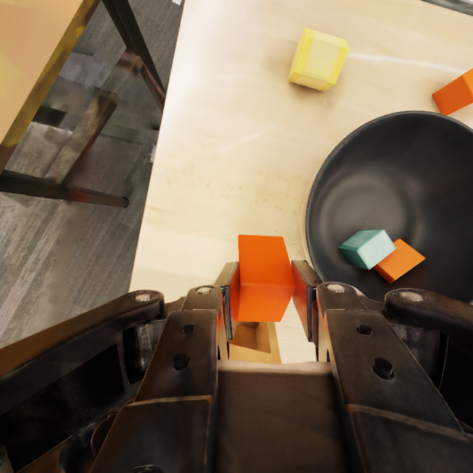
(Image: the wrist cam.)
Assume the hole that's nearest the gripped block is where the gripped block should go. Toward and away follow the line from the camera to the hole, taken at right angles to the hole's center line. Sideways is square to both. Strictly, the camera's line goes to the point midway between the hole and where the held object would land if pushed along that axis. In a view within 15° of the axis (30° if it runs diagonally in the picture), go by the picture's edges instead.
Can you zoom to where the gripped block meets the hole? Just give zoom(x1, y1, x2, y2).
zoom(170, 210, 340, 380)
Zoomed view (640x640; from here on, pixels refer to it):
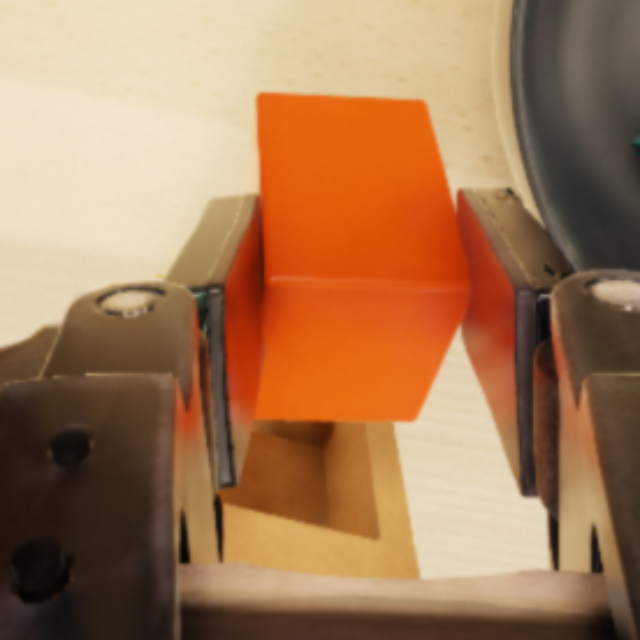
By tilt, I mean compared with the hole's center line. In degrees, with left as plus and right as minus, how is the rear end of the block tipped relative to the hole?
+5°
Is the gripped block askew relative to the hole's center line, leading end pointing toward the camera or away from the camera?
away
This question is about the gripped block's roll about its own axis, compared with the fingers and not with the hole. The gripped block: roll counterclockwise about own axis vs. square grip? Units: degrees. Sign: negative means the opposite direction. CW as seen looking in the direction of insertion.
5
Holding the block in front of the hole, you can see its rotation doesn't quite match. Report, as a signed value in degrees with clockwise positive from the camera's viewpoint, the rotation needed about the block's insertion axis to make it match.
+6 degrees
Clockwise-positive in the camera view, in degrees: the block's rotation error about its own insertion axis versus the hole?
-6°
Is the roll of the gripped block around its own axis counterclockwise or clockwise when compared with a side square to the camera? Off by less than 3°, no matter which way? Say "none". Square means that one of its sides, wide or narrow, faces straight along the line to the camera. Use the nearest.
counterclockwise
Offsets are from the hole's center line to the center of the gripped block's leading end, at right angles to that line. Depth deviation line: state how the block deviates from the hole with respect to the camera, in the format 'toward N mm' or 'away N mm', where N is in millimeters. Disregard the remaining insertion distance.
toward 2 mm
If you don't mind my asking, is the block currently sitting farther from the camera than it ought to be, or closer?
closer
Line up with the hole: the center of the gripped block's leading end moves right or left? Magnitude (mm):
4 mm right
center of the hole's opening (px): [294, 430]
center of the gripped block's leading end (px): [320, 320]
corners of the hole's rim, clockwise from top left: [224, 340], [359, 375], [381, 541], [211, 500]
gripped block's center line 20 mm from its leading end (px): [338, 248]
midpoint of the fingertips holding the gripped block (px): [357, 265]
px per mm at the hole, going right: 5.5
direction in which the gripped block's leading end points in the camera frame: [-0.08, 0.74, 0.67]
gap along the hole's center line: 26 mm
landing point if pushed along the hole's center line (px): [273, 428]
